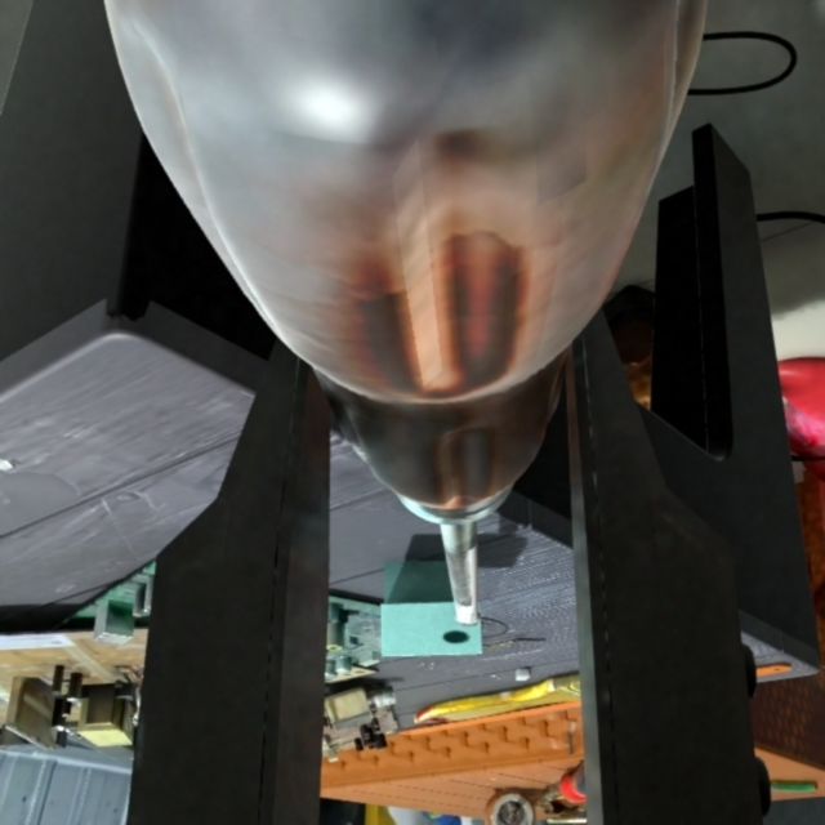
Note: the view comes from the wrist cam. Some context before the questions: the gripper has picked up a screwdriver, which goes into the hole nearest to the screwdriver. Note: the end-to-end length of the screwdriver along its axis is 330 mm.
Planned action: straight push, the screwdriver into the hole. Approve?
Not yet. Tilt the screwdriver's rear end 3 deg right and 6 deg down in the image, pivoting on its leading end. Shift the screwdriver 4 mm left and 4 mm down in the image. Then push it straight in.

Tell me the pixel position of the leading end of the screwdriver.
[468, 625]

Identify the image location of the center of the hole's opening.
[456, 637]

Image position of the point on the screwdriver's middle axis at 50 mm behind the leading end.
[466, 607]

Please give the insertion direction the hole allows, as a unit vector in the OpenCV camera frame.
[0.01, 0.21, 0.98]

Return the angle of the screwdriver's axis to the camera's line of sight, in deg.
6 deg

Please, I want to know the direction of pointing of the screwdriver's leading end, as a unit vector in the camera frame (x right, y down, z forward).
[0.06, 0.31, 0.95]

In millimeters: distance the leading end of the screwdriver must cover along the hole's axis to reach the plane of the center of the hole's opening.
Hard to tell when looking along the axis: about 0 to 34 mm. A look from the side would settle it.

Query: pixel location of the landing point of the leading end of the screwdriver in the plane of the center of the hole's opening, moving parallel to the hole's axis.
[468, 625]
